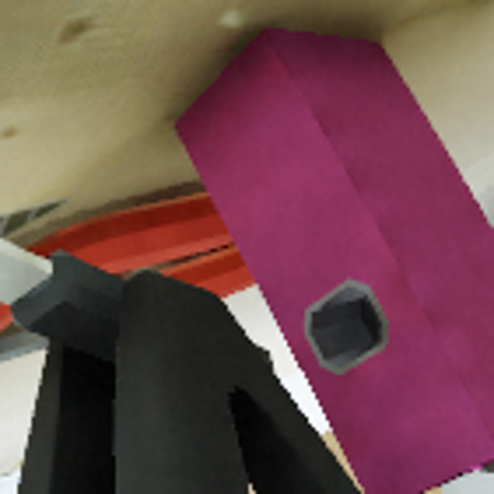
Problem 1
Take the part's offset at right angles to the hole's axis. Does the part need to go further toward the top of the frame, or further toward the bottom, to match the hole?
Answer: Further toward the top

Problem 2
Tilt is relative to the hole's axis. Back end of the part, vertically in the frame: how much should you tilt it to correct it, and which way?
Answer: 25°, down

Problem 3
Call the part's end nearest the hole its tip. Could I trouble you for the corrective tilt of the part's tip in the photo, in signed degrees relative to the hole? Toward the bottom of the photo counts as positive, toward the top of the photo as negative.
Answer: -25°

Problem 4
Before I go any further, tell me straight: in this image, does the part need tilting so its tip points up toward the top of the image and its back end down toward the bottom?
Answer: Yes

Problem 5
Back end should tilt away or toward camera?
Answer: away

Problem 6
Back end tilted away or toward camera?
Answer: toward

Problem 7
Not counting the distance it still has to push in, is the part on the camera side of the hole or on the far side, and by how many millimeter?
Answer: On the far side, 2 mm.
